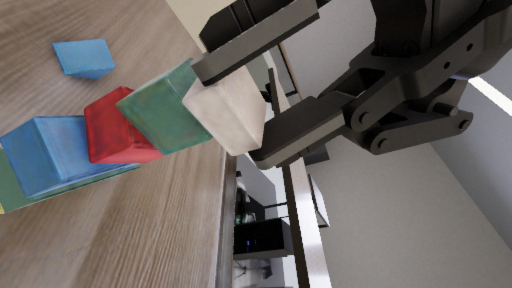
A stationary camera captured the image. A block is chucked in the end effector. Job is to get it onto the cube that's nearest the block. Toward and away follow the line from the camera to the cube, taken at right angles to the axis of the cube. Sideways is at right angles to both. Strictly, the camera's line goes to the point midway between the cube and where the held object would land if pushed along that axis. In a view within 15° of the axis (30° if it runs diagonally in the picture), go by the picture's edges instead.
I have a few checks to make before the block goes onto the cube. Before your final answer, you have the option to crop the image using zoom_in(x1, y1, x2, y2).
zoom_in(40, 30, 280, 270)
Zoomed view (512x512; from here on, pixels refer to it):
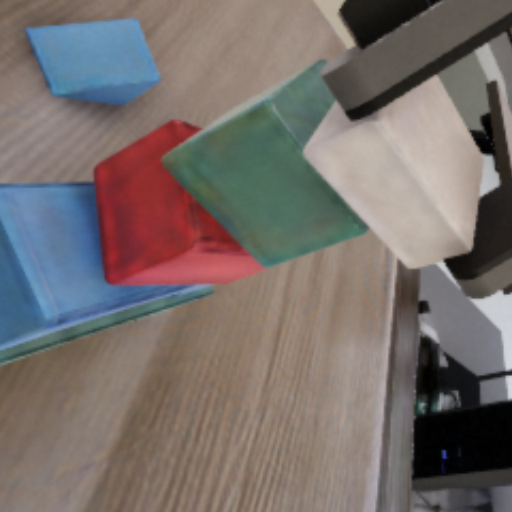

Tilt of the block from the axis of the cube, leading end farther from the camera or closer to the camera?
Farther
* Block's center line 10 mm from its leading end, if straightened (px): [425, 151]

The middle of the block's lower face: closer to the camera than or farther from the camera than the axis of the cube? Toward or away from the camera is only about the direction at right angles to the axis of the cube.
Closer
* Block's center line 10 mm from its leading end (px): [423, 153]
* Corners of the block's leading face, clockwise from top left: [353, 67], [432, 180], [409, 273], [297, 153]

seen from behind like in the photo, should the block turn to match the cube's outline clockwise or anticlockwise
clockwise
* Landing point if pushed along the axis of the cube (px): [350, 183]

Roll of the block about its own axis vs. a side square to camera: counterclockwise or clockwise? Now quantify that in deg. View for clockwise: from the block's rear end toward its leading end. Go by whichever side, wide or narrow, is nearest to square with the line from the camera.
Counterclockwise, 28.3°
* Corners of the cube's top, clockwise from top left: [264, 99], [327, 54], [398, 168], [368, 236]
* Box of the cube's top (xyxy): [264, 54, 398, 236]
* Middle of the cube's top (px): [346, 141]

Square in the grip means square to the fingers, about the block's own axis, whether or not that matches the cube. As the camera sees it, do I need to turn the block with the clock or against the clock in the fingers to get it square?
with
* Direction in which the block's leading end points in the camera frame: [-0.88, 0.24, 0.42]
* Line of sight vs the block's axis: 58.0°
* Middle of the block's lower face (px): [381, 170]
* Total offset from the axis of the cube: 10.1 mm
